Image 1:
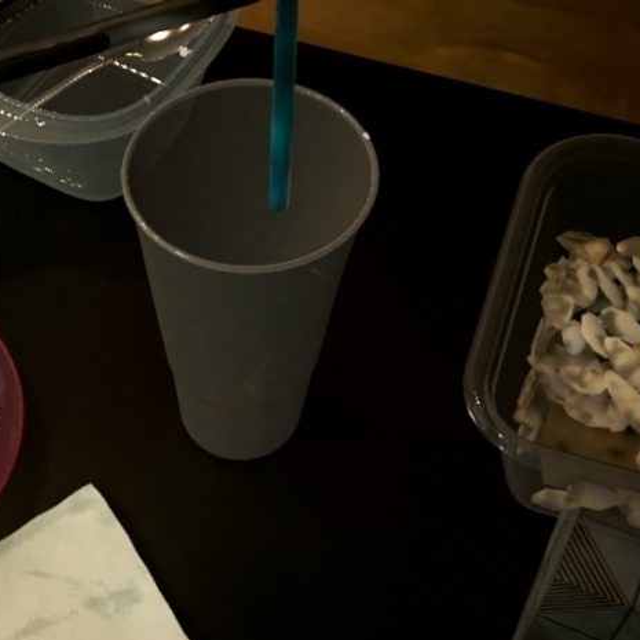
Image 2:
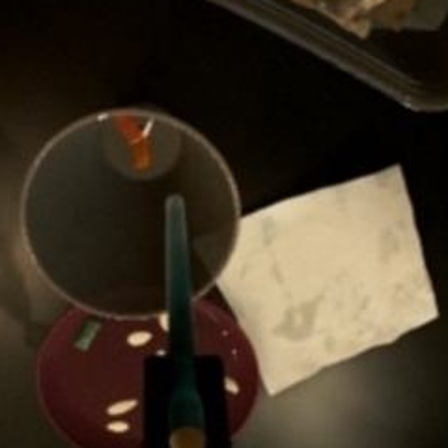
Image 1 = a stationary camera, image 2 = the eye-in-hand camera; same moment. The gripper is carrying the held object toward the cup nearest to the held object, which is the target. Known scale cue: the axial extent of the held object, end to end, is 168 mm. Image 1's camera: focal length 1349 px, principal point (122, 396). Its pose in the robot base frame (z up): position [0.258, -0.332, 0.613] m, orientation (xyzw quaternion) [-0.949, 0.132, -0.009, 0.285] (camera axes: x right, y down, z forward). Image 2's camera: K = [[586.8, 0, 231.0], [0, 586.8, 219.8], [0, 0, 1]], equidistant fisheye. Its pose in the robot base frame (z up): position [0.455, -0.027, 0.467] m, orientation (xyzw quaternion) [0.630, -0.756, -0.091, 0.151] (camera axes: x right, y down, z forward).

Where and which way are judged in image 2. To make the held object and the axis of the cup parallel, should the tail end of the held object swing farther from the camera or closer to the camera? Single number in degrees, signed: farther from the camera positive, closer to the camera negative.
-0.6

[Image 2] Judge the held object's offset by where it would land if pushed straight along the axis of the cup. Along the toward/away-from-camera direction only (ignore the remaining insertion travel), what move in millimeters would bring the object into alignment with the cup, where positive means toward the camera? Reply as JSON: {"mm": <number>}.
{"mm": -10}

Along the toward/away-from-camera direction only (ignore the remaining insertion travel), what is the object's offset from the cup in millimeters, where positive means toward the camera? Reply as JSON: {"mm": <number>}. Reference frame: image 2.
{"mm": 10}
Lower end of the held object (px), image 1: (278, 206)
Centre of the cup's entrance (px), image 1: (249, 169)
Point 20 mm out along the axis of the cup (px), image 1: (250, 132)
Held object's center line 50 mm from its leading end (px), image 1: (282, 109)
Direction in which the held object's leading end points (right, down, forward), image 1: [0.07, 0.55, 0.83]
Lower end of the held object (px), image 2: (175, 202)
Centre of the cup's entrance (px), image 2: (129, 221)
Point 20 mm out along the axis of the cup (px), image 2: (127, 237)
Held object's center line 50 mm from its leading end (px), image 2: (176, 245)
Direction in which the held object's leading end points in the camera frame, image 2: [-0.10, -0.34, 0.94]
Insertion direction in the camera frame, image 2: [-0.11, -0.33, 0.94]
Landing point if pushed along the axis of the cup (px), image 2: (175, 201)
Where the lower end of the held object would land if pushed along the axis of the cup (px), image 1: (278, 206)
